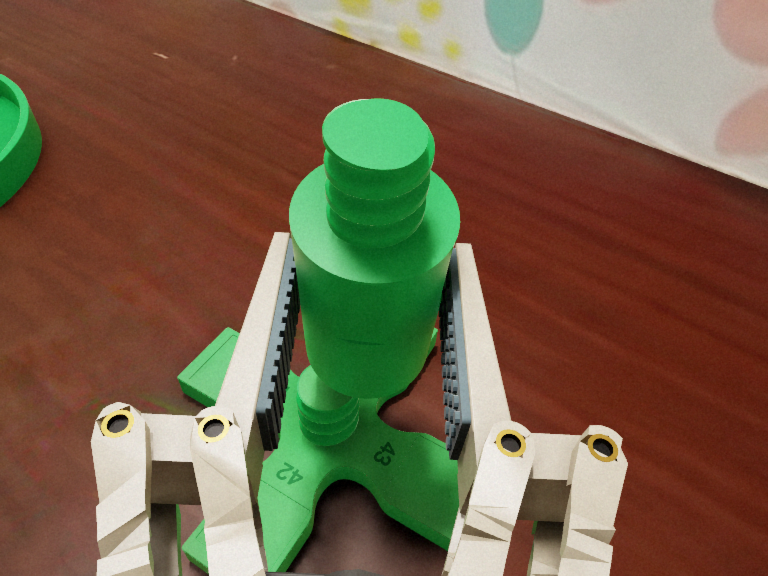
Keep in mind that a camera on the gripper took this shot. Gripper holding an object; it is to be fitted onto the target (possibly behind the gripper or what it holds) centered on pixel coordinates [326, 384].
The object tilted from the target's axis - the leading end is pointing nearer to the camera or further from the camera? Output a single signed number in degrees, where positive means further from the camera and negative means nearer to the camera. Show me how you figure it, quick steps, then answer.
Leading end at (367, 341)
50 mm back along its center line: (372, 253)
If it were straight, that would be at (371, 231)
The difference has a component of 20.3 px nearer to the camera
At about 2.47 px/mm, that's 20.3 / 2.47 = 8.2 mm
Its tail end leans asin(8.2 / 50) = 9° that way, so its leading end points further from the camera
So: 9

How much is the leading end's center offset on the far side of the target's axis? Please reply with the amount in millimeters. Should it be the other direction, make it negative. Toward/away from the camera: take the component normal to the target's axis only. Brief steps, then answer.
Leading end at (367, 341), target at (326, 384)
Gap along the axis ≈ 21.1 mm
Pushed straight on, it lands at (365, 375)
Its miss has a component of 7.9 px further from the camera
Scale that way ≈ 2.29 px/mm
Offset = 7.9 / 2.29 = 3.4 mm
So: 3.4

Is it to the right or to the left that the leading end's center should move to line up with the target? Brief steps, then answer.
Leading end at (367, 341), target at (326, 384)
Gap along the axis ≈ 21.1 mm
Pushed straight on, it lands at (365, 375)
Its miss has a component of 39.3 px to the right
Scale that way ≈ 2.72 px/mm
Offset = 39.3 / 2.72 = 14.4 mm
So: left

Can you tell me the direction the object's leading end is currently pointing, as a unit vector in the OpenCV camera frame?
[-0.05, 0.55, 0.83]

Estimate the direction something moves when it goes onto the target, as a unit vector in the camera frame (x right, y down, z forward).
[-0.05, 0.68, 0.73]

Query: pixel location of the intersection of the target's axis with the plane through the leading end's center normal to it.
(324, 349)

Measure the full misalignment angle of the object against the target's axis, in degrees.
9
